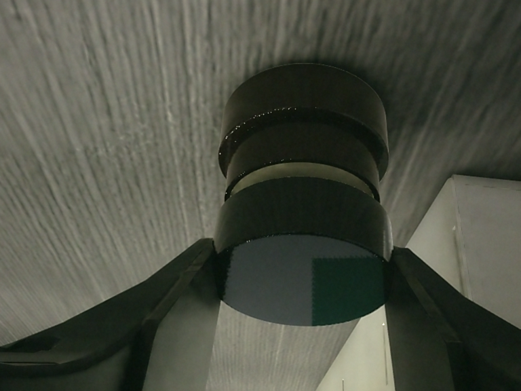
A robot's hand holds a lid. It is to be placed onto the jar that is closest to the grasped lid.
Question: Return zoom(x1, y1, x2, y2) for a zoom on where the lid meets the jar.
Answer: zoom(190, 50, 490, 350)
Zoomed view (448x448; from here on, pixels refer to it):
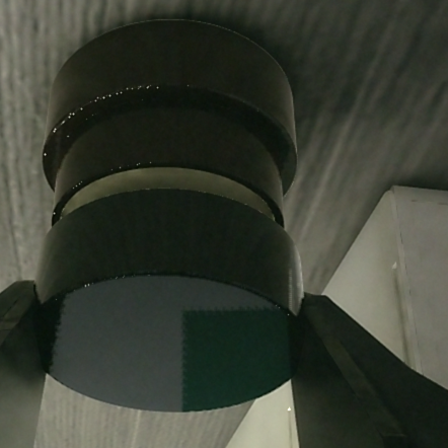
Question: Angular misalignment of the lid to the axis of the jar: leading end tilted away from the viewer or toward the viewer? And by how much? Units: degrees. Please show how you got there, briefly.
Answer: Leading end at (167, 271)
10 mm back along its center line: (166, 321)
If it were straight, that would be at (166, 323)
The difference has a component of 2.0 px toward the viewer
At about 2.77 px/mm, that's 2.0 / 2.77 = 0.7 mm
Its back end leans asin(0.7 / 10) = 4° that way, so its leading end points away from the viewer
=> Away, 4 degrees
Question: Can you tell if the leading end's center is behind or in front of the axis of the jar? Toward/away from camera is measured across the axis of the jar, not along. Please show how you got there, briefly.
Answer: Leading end at (167, 271), jar at (166, 233)
Gap along the axis ≈ 5.3 mm
Pushed straight on, it lands at (168, 245)
Its miss has a component of 12.6 px away from the viewer
Scale that way ≈ 3.1 px/mm
Offset = 12.6 / 3.1 = 4.1 mm
=> Behind
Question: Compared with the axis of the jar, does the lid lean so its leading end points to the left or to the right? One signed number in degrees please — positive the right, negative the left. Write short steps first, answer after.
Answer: Leading end at (167, 271)
10 mm back along its center line: (166, 321)
If it were straight, that would be at (166, 323)
The difference has a component of 0.3 px to the left
At about 6.05 px/mm, that's 0.3 / 6.05 = 0.0 mm
Its back end leans asin(0.0 / 10) = 0° that way
=> 0
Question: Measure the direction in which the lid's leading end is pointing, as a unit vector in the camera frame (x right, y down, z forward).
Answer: [0.07, -0.78, 0.62]
